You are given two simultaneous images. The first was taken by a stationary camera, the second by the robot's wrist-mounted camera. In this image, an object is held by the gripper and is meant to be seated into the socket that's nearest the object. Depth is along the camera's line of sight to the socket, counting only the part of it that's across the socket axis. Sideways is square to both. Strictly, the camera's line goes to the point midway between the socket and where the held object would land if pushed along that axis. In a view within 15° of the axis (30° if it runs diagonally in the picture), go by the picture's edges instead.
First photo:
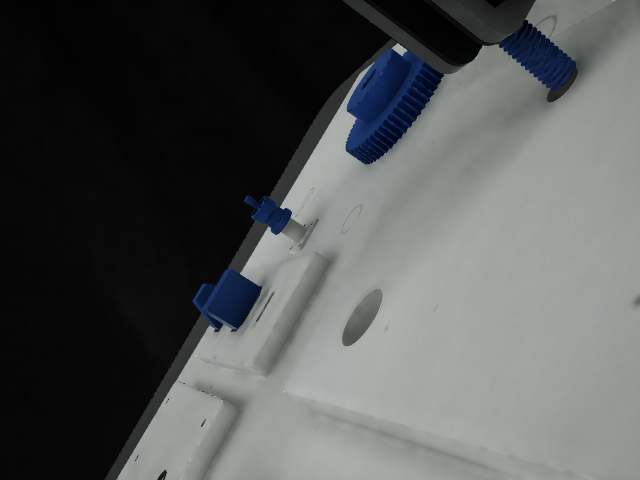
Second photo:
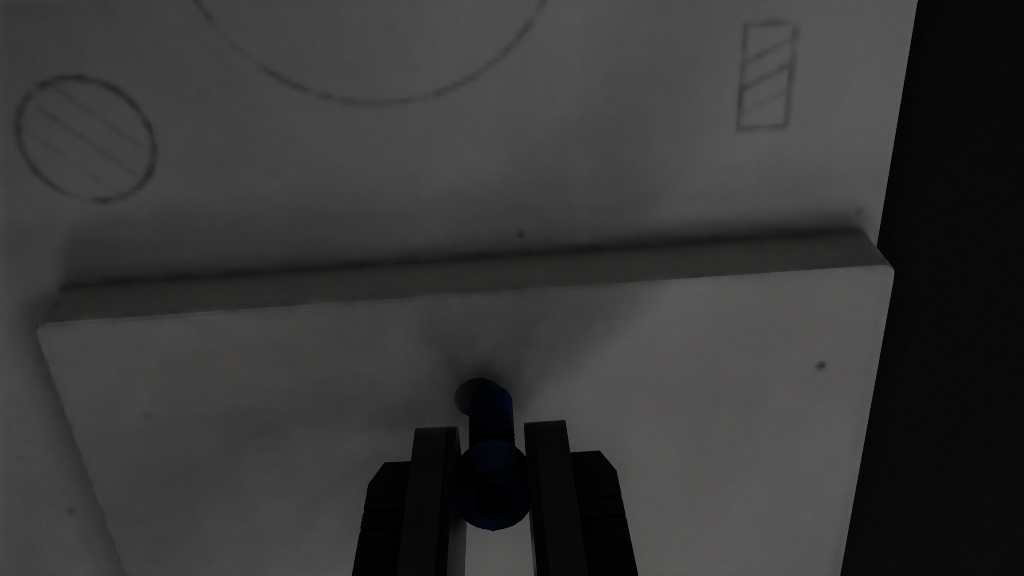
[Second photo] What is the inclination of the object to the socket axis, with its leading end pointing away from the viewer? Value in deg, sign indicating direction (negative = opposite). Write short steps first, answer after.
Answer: Leading end at (490, 401)
20 mm back along its center line: (492, 470)
If it were straight, that would be at (494, 474)
The difference has a component of 4.5 px toward the viewer
At about 4.59 px/mm, that's 4.5 / 4.59 = 1.0 mm
Its tail end leans asin(1.0 / 20) = 3° that way, so its leading end points away from the viewer
So: 3
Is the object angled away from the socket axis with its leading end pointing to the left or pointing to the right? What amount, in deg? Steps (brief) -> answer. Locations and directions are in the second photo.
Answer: Leading end at (490, 401)
20 mm back along its center line: (492, 470)
If it were straight, that would be at (494, 474)
The difference has a component of 1.9 px to the left
At about 6.03 px/mm, that's 1.9 / 6.03 = 0.3 mm
Its tail end leans asin(0.3 / 20) = 1° that way, so its leading end points to the right
So: right, 1°
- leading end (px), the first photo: (563, 76)
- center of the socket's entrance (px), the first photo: (561, 84)
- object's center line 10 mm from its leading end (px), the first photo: (529, 48)
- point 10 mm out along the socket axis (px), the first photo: (528, 58)
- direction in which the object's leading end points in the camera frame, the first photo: [0.79, 0.58, 0.21]
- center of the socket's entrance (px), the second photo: (479, 398)
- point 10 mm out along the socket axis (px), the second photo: (480, 432)
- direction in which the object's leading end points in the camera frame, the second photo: [-0.04, -0.47, 0.88]
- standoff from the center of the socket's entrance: 1.5 mm
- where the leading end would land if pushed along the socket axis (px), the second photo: (490, 396)
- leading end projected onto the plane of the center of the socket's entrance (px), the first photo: (568, 80)
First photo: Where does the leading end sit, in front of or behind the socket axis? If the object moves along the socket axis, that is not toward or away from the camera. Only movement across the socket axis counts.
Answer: in front
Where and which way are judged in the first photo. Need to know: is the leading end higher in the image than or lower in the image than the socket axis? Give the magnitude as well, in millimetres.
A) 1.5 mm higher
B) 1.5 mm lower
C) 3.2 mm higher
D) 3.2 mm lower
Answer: A
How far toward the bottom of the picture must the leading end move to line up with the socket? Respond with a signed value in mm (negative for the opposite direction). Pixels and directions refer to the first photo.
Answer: 1.5
